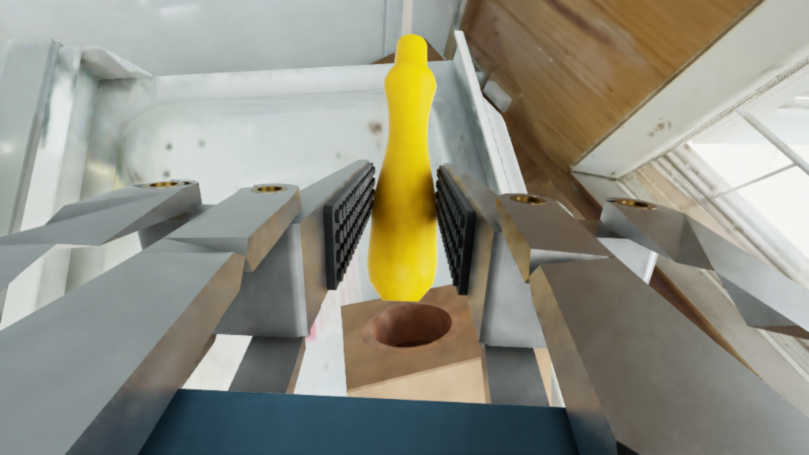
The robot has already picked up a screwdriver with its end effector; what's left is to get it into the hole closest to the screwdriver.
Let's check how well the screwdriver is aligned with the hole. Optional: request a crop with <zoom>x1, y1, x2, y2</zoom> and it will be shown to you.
<zoom>170, 5, 620, 455</zoom>
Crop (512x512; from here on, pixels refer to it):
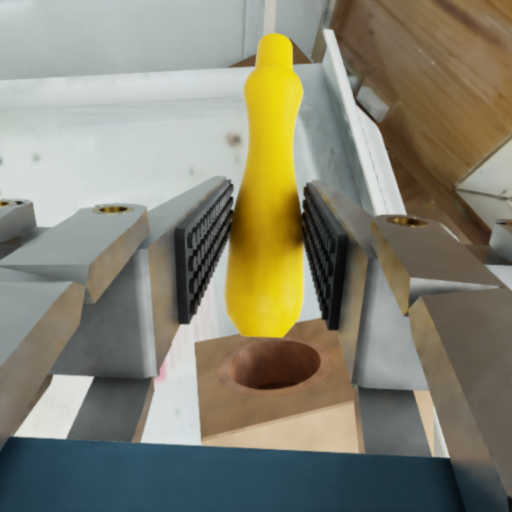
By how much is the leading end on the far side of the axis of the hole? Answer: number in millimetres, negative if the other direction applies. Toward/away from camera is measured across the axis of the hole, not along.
-1.8
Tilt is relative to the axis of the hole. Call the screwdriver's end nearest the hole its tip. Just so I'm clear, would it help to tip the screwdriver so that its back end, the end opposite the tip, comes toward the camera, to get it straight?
Yes
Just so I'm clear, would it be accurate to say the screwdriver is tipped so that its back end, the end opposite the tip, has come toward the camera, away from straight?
No
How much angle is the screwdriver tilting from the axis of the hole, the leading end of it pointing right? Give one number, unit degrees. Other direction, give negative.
-8
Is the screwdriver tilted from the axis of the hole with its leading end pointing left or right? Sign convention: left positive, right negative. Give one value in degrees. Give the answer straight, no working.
8
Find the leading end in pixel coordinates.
x=262, y=337
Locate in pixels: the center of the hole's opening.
x=273, y=362
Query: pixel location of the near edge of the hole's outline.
x=277, y=389
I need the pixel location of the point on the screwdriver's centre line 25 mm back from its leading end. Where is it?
x=264, y=266
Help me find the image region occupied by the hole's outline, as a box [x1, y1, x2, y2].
[227, 340, 320, 389]
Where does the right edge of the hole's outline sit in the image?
x=320, y=356
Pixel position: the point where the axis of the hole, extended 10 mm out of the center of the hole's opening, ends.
x=271, y=336
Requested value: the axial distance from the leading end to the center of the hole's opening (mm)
11.0
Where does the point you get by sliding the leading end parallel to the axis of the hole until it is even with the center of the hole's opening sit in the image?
x=265, y=365
